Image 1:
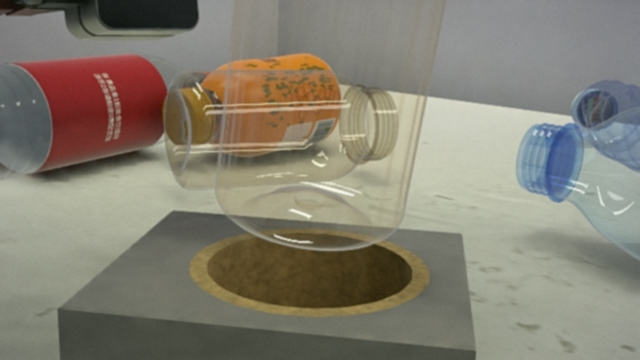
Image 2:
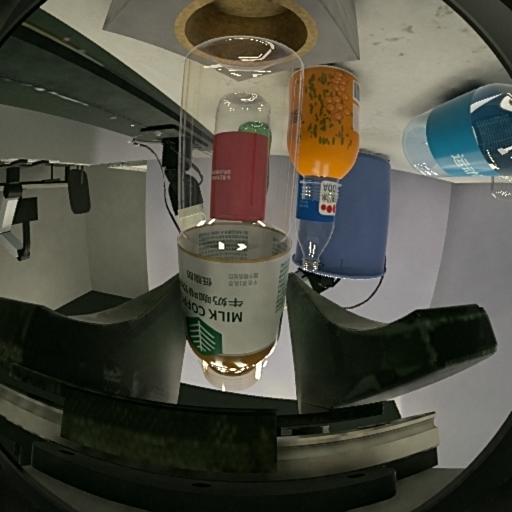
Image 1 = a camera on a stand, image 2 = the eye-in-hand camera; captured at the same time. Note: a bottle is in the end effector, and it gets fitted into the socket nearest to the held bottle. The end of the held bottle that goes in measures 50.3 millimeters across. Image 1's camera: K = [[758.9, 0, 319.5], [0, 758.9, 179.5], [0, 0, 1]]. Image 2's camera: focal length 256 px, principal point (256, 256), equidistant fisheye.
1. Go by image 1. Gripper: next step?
Tilt the bottle's back end 6° to the left and 6° further from the camera, pivoting on its leading end. Move the bottle 2.0 mm nearer to the camera. Then guide it straight in.
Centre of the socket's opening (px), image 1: (310, 265)
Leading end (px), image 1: (307, 217)
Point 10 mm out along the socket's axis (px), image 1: (311, 230)
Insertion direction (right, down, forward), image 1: [-0.04, 0.97, 0.25]
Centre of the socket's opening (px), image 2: (245, 34)
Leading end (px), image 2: (244, 54)
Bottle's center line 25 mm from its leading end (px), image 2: (241, 106)
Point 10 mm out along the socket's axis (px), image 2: (244, 51)
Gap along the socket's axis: 12.9 mm
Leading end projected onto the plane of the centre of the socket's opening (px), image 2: (246, 32)
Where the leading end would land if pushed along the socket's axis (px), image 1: (305, 263)
